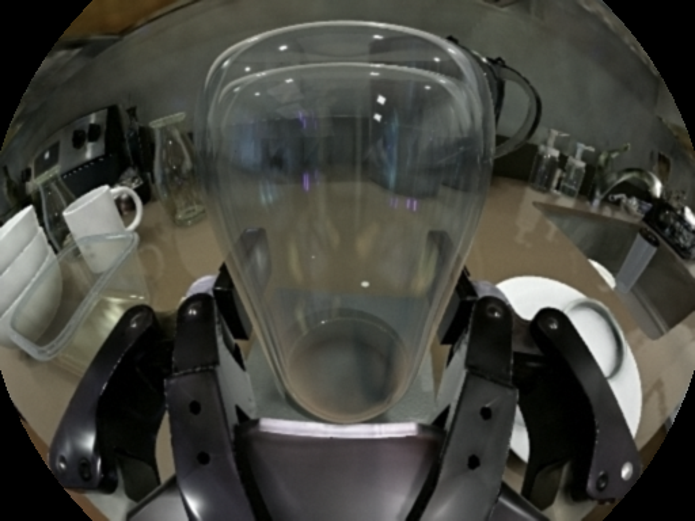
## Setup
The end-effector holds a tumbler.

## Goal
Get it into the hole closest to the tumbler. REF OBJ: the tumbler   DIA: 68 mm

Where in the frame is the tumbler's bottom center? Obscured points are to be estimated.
[346, 364]
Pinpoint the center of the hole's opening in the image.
[340, 359]
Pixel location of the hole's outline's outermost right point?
[408, 357]
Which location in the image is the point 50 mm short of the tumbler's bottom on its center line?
[346, 299]
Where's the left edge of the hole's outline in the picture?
[273, 356]
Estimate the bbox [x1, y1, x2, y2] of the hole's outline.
[272, 308, 409, 425]
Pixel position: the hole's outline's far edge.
[340, 308]
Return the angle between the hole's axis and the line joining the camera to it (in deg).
29°
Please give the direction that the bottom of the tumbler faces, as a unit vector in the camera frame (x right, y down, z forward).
[0.00, 0.78, 0.63]
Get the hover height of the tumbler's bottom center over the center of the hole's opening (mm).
2.3 mm
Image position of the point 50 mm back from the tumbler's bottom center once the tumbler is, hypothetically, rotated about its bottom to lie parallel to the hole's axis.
[347, 299]
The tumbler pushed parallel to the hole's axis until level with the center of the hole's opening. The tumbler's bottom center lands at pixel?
[346, 366]
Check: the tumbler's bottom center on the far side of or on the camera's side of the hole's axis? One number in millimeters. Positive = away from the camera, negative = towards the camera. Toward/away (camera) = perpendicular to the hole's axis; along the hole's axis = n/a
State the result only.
-4.6
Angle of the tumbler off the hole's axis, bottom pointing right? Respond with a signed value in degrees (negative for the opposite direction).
1
